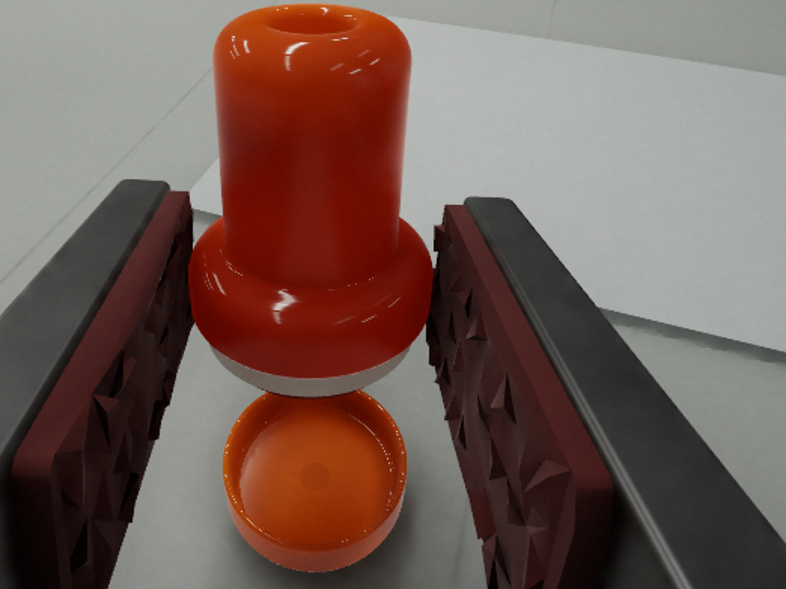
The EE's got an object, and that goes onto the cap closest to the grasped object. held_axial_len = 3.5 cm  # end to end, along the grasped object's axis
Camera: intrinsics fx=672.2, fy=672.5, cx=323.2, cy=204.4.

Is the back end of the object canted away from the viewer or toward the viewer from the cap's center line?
Away

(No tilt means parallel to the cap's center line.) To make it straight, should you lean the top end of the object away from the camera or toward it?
toward

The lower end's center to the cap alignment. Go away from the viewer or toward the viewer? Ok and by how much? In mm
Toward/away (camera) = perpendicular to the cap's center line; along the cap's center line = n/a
Toward, 0.4 mm

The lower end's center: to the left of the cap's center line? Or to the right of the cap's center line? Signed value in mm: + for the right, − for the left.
-0.4

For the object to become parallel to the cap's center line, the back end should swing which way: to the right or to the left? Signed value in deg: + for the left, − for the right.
1
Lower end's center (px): [310, 333]
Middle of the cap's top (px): [314, 455]
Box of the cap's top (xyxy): [221, 377, 407, 549]
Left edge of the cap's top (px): [221, 456]
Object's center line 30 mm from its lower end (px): [312, 78]
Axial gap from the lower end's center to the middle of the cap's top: 25.2 mm
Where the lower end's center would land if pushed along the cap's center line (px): [312, 452]
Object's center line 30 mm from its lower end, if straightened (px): [307, 104]
